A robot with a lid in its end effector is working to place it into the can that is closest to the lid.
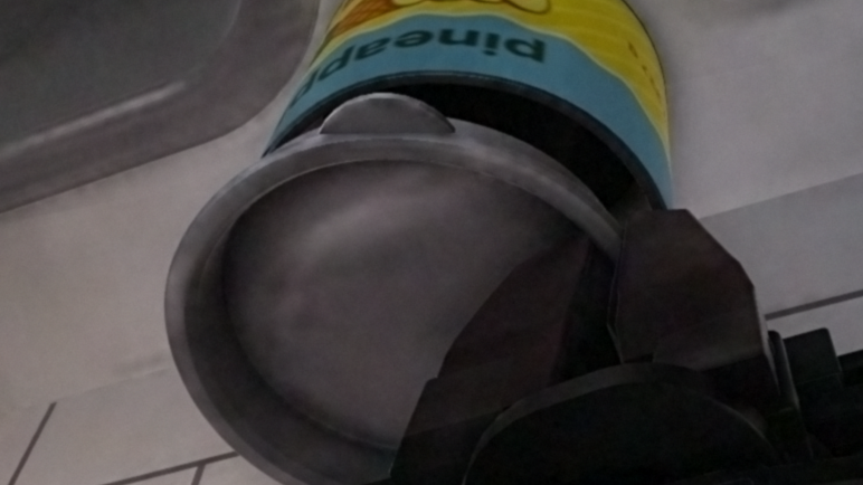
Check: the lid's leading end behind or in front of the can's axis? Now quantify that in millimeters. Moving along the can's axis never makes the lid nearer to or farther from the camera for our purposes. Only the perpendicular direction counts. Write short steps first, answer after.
Leading end at (421, 299), can at (455, 269)
Gap along the axis ≈ 9.1 mm
Pushed straight in, it lands at (430, 261)
Its miss has a component of 2.0 px toward the viewer
Scale that way ≈ 5.49 px/mm
Offset = 2.0 / 5.49 = 0.4 mm
So: In front, 0.4 mm
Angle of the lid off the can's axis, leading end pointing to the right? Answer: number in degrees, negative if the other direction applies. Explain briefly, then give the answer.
Leading end at (421, 299)
10 mm back along its center line: (413, 346)
If it were straight, that would be at (410, 346)
The difference has a component of 2.2 px to the right
At about 7.57 px/mm, that's 2.2 / 7.57 = 0.3 mm
Its tail end leans asin(0.3 / 10) = 2° that way, so its leading end points to the left
So: -2
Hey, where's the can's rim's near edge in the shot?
(495, 88)
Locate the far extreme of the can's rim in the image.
(422, 416)
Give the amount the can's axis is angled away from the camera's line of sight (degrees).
37°
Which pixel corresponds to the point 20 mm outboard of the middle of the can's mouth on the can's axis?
(437, 358)
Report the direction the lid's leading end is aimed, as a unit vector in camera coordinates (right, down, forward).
[0.06, -0.58, 0.81]
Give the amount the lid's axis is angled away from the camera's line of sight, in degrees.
38°
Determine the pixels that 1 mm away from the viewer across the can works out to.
5.5
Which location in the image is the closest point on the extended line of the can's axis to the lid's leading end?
(447, 307)
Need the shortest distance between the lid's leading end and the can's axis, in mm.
3.8 mm
